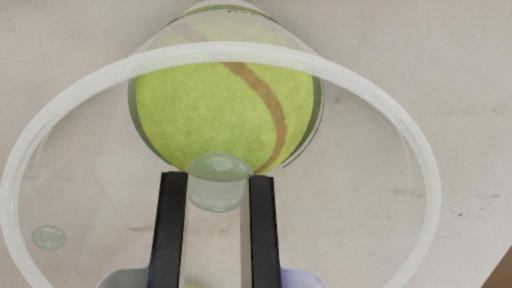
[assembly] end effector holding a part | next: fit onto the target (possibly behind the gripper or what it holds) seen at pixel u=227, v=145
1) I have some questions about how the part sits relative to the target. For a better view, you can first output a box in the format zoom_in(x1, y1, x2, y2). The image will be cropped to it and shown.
zoom_in(160, 90, 300, 230)
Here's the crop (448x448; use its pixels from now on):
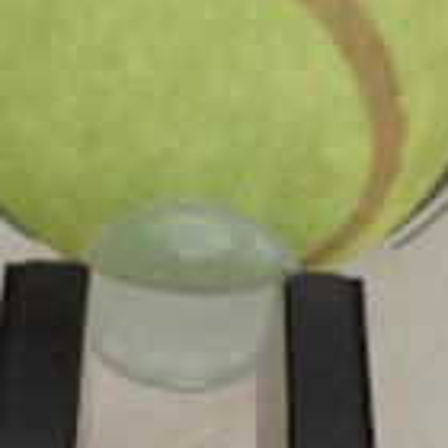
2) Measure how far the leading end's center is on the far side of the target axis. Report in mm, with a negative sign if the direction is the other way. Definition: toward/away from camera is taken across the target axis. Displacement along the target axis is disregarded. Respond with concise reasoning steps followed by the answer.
Leading end at (187, 277), target at (216, 179)
Gap along the axis ≈ 9.1 mm
Pushed straight on, it lands at (187, 217)
Its miss has a component of 38.3 px away from the camera
Scale that way ≈ 8.31 px/mm
Offset = 38.3 / 8.31 = 4.6 mm
Answer: 4.6
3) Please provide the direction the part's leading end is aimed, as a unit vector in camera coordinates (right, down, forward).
[-0.08, -0.57, 0.82]
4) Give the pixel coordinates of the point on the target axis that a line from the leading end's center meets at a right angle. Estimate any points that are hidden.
(218, 237)
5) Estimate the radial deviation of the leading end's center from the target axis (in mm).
5.4 mm
